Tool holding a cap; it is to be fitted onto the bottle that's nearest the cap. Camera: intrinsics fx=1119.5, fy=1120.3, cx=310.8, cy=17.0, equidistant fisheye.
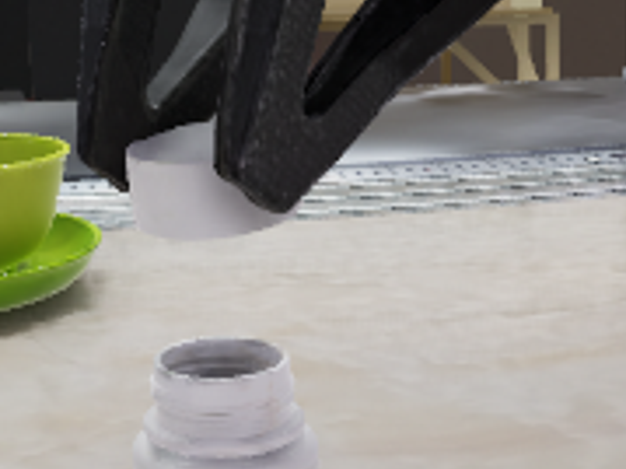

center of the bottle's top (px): (221, 356)
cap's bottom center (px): (218, 212)
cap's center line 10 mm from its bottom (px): (211, 155)
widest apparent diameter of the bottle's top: 137 px
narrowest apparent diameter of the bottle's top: 45 px
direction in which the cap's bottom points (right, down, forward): [0.10, 0.99, 0.13]
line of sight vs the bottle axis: 71 degrees
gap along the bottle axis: 27 mm
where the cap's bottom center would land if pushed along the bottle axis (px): (224, 365)
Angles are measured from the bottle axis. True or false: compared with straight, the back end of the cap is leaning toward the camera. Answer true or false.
true
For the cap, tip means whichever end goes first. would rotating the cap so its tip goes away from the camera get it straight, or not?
no
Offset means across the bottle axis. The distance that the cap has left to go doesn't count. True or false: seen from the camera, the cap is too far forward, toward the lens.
True
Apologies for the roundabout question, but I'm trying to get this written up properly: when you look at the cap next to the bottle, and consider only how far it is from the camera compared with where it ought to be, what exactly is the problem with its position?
It's too close to the camera
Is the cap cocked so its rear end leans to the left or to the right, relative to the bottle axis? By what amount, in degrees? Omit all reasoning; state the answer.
left, 5 degrees
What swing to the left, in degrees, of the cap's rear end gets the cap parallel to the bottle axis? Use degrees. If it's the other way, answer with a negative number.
-5
